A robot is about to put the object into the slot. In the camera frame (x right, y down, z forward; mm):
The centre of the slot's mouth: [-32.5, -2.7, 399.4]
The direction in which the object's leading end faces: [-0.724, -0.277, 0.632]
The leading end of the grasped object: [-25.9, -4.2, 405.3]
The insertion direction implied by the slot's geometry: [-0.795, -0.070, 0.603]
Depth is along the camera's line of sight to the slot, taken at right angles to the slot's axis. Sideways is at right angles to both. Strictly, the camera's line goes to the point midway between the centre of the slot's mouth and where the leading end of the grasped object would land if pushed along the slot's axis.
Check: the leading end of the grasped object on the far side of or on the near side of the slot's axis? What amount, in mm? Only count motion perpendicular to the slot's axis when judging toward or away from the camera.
8.6 mm to the far side
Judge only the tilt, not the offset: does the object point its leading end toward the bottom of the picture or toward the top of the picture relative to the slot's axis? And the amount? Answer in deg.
12° up
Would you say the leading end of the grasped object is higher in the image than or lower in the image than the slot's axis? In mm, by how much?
2.1 mm higher
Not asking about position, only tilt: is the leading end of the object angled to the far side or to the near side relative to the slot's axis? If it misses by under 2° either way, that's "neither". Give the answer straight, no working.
far side
